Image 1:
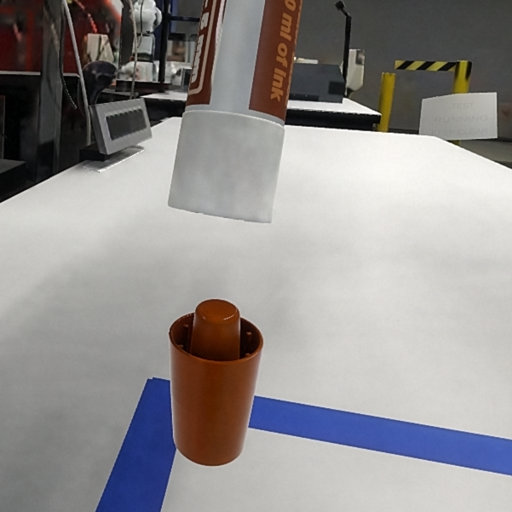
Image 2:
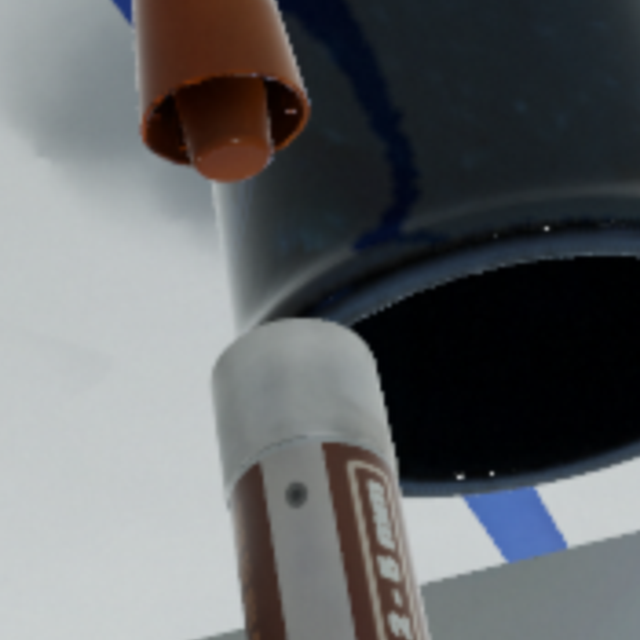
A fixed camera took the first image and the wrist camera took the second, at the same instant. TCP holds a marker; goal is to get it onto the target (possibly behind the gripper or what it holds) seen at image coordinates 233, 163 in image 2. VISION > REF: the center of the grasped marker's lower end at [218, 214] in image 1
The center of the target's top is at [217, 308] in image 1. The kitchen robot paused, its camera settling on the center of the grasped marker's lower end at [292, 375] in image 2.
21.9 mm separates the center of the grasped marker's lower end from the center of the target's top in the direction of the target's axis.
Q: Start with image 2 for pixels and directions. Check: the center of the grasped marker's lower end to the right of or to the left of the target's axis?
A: Right

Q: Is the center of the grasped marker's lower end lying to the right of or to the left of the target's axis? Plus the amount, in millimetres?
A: 2.1 mm right

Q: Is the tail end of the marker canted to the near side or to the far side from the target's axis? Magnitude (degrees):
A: 16° to the near side

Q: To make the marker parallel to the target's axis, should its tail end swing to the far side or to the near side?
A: Far side

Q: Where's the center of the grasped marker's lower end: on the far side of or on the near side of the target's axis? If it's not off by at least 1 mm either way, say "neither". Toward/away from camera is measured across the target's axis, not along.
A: Far side

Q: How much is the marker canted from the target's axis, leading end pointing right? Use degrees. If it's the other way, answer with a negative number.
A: 0
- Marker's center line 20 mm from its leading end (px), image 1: [236, 100]
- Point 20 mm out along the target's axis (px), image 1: [224, 209]
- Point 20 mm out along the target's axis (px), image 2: [262, 323]
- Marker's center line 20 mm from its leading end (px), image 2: [317, 520]
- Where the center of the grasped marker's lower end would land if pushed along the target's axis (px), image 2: [260, 204]
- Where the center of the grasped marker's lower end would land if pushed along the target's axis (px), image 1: [210, 333]

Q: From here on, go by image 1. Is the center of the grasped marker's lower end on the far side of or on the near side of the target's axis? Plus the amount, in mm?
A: 9.5 mm to the near side

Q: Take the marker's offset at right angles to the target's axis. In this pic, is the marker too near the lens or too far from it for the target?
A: Too near
